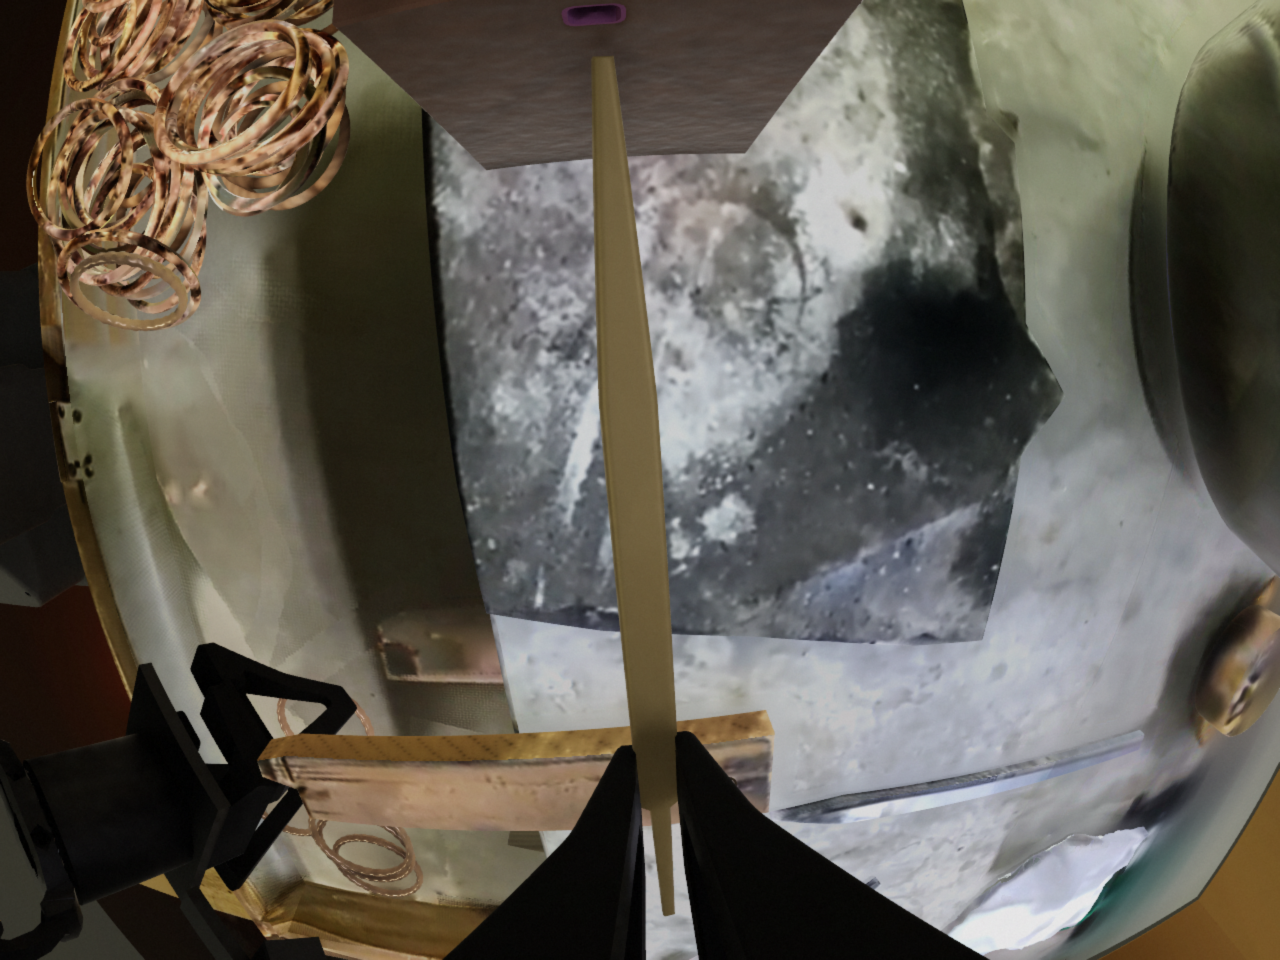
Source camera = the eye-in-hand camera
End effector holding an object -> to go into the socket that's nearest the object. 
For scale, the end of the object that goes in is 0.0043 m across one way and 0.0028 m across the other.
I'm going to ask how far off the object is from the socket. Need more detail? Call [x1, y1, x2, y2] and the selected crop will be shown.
[360, 0, 700, 340]
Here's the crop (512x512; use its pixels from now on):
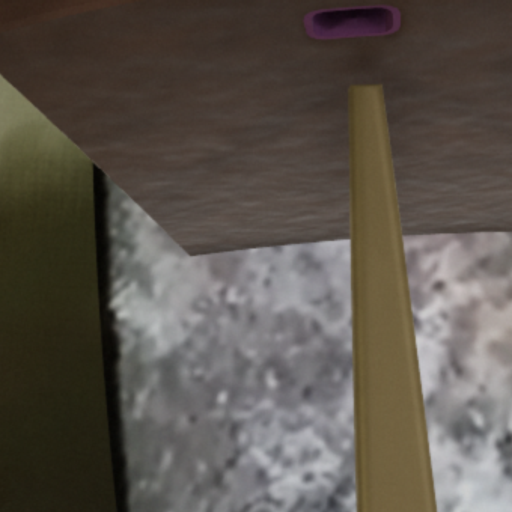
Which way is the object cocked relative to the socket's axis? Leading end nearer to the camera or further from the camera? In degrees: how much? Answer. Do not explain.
nearer, 8 degrees
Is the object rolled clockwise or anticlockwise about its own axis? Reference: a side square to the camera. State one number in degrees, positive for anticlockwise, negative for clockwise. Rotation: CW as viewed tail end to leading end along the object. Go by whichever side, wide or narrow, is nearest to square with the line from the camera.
-10
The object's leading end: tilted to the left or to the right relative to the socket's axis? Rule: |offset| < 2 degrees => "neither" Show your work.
Leading end at (365, 86)
20 mm back along its center line: (383, 332)
If it were straight, that would be at (379, 329)
The difference has a component of 3.5 px to the right
At about 13.33 px/mm, that's 3.5 / 13.33 = 0.3 mm
Its tail end leans asin(0.3 / 20) = 1° that way, so its leading end points to the left
So: neither
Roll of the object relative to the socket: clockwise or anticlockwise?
clockwise
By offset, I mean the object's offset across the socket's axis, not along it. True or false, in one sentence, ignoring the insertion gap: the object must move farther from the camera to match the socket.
False, it must not move farther from the camera.
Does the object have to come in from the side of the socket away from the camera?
Yes
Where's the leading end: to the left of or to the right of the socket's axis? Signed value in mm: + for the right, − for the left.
0.6
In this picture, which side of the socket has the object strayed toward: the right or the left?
It has strayed toward the right.
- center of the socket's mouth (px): (352, 22)
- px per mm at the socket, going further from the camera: 6.3
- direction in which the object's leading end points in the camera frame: [-0.07, -0.91, -0.40]
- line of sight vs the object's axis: 74 degrees
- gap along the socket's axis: 1.8 mm
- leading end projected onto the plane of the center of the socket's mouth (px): (364, 67)
